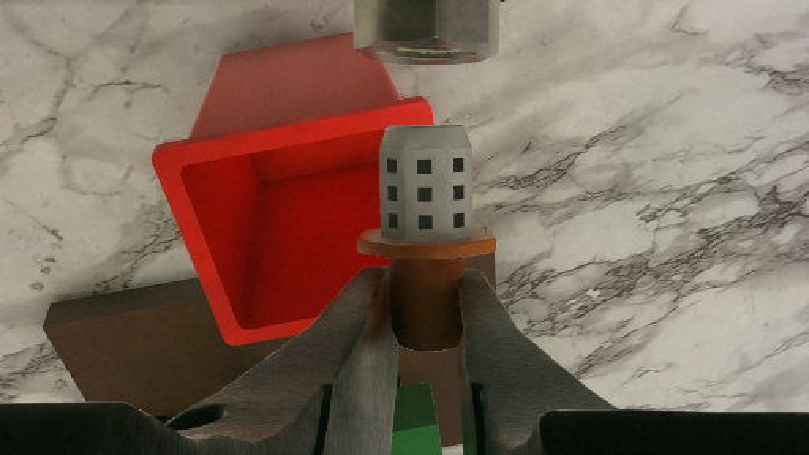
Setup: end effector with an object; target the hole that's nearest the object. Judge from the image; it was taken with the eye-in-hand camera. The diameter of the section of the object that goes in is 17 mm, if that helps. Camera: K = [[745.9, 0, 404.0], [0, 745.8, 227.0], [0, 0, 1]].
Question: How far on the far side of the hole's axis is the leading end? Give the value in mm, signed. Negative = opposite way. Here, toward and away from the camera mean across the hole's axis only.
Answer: -4

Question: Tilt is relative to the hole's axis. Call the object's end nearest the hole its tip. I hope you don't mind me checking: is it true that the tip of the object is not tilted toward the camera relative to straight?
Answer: No

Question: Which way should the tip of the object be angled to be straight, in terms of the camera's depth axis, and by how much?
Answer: Away from the camera, 4°
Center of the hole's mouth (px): [426, 56]
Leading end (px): [425, 125]
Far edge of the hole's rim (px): [426, 63]
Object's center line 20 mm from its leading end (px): [427, 231]
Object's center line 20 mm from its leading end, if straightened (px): [424, 232]
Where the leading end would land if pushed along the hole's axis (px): [426, 52]
